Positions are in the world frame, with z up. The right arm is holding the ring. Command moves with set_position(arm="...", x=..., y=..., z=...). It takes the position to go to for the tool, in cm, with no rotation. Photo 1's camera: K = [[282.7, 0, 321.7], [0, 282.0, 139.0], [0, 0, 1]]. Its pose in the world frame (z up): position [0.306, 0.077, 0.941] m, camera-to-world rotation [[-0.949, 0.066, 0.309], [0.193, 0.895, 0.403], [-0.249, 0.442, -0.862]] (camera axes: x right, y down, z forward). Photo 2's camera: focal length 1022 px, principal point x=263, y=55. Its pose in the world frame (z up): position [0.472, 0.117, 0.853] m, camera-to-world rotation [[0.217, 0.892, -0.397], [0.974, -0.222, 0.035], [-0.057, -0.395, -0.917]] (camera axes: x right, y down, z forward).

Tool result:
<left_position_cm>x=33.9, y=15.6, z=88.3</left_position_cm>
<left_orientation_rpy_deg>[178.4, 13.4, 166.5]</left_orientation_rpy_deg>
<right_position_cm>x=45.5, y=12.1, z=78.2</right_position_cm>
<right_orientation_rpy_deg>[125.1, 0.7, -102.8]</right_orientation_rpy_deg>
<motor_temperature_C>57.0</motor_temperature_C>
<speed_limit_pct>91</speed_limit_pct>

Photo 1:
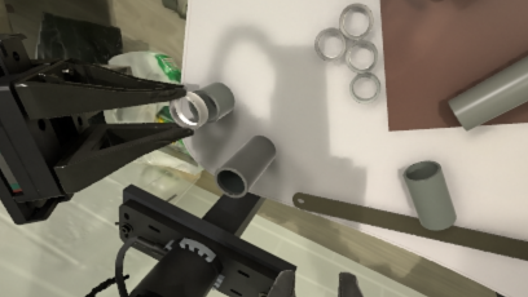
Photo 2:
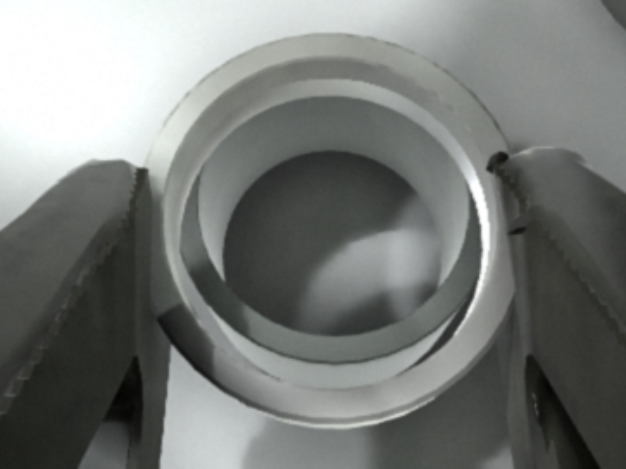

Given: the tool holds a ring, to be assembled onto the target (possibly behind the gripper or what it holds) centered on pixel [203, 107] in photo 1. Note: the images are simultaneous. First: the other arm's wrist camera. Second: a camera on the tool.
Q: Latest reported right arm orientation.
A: [125.1, 0.7, -102.8]
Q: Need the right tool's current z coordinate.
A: 78.2
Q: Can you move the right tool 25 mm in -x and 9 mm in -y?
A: set_position(arm="right", x=43.0, y=11.2, z=78.2)
